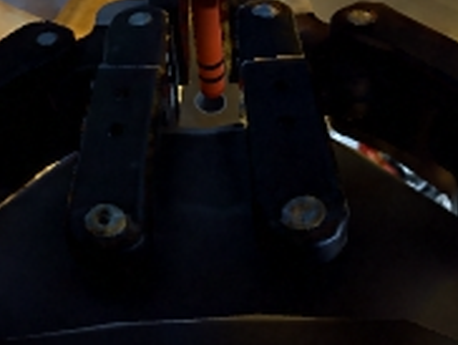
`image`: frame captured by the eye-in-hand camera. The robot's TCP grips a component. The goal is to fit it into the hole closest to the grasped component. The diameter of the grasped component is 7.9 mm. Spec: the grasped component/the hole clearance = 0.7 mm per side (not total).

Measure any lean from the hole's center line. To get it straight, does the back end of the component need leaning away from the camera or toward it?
Away from the camera

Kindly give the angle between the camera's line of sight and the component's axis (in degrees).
38 deg

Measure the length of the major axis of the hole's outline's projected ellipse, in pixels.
28 px

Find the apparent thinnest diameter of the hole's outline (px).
22 px

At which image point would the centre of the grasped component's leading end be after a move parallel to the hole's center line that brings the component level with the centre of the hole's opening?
(209, 106)

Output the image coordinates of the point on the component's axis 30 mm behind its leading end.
(206, 25)

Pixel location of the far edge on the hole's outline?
(212, 91)

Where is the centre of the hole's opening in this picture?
(210, 101)

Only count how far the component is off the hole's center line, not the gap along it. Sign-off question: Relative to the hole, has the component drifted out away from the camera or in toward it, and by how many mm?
In toward the camera, 1.9 mm

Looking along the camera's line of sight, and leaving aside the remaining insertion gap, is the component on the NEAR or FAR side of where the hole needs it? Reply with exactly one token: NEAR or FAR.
NEAR

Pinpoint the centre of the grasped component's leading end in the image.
(212, 89)

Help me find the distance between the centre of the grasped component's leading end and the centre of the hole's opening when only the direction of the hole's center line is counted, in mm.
8.9 mm

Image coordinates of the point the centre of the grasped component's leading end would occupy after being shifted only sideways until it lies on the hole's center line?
(213, 84)
